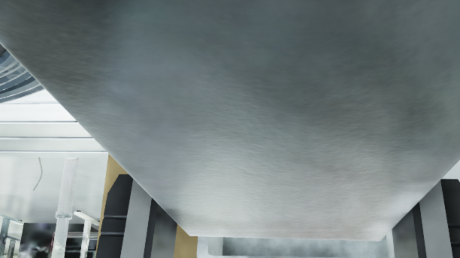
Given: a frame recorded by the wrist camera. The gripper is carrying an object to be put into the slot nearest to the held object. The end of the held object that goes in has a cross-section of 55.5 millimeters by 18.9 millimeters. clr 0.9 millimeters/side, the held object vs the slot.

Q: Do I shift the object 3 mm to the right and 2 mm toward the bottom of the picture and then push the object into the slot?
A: Not yet. Swing the object's rear end 4 degrees to the left, pivoting on its leading end. Then make that move, and push it straight in.

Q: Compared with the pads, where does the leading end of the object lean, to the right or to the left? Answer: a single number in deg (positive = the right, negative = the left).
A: 2
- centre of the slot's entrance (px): (297, 223)
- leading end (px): (282, 206)
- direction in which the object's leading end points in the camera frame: [0.15, 0.39, 0.91]
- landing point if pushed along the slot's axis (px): (287, 217)
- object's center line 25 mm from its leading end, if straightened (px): (272, 184)
